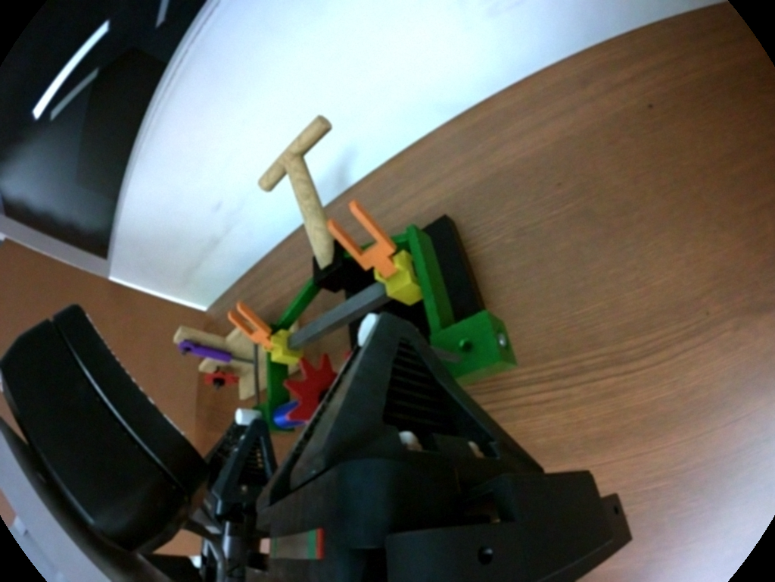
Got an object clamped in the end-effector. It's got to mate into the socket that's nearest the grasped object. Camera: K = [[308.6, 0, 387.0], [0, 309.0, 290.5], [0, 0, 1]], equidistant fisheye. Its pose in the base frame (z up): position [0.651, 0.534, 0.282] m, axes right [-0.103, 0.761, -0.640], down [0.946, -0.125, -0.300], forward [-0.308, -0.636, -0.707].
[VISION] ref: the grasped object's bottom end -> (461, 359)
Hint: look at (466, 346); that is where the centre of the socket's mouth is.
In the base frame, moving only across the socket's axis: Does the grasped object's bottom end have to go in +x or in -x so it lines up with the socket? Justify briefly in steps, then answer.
Move down in the image ≈ -7.4 mm, along [0.96, -0.28, 0.00]
Move away from the camera ≈ 1.9 mm, along [-0.28, -0.96, 0.00]
x: -7.4 × 0.96 + 1.9 × -0.28 = -7.6 mm
Final answer: -x

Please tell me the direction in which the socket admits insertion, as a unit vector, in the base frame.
[0.00, 0.00, -1.00]

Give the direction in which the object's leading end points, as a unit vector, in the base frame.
[0.11, 0.33, -0.94]

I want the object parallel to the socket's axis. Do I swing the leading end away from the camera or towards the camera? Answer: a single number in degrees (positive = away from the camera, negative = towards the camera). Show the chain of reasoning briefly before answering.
Leading end at (461, 359)
50 mm back along its center line: (374, 332)
If it were straight, that would be at (400, 343)
The difference has a component of 33.1 px away from the camera
At about 1.9 px/mm, that's 33.1 / 1.9 = 17.4 mm
Its rear end leans asin(17.4 / 50) = 20° that way, so its leading end points towards the camera
Final answer: +20

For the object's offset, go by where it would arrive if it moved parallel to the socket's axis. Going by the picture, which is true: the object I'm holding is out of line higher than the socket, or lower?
lower

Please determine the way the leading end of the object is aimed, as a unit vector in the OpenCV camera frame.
[0.84, 0.34, 0.42]

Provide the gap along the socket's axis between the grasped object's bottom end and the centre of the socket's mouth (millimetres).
3.9

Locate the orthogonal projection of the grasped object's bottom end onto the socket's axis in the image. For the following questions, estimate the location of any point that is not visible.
(463, 344)

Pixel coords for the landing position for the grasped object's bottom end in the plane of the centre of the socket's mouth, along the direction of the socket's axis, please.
(465, 360)
